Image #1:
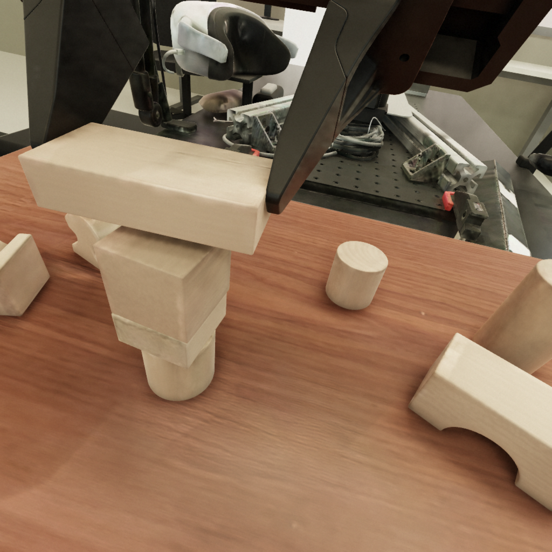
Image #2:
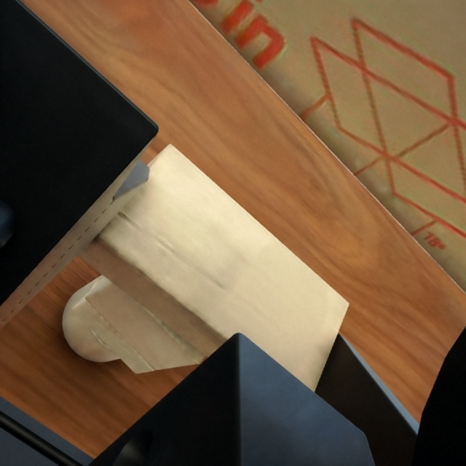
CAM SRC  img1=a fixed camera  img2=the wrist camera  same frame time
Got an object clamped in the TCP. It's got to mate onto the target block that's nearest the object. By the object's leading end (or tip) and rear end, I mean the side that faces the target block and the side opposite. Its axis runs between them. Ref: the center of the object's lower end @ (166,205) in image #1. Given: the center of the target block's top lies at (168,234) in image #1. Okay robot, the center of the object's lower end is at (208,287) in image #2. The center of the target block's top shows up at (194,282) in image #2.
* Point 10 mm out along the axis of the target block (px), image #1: (165,205)
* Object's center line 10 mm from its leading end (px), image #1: (163,173)
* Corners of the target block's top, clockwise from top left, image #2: (189,205), (261,284), (201,366), (116,279)
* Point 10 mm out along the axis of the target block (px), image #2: (214,274)
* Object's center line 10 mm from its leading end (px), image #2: (230,278)
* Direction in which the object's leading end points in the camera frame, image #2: [-0.53, 0.28, 0.80]
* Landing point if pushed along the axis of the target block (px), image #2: (192,293)
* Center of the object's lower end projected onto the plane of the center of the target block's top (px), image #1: (169,229)
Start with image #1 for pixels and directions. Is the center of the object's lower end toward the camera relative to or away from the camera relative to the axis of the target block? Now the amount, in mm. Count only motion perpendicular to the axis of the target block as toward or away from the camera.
3.0 mm away
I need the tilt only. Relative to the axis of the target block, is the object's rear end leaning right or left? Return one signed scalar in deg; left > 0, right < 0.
+1
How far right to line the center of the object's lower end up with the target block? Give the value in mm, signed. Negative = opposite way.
-0.4
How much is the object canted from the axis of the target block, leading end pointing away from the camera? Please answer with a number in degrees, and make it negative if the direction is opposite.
+1
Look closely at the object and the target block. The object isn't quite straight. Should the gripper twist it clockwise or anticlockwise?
clockwise
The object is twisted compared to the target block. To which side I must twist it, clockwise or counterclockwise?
Clockwise
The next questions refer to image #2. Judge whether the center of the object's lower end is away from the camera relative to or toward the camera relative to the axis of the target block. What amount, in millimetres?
1.8 mm toward
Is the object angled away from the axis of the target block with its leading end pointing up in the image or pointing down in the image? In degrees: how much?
1° down
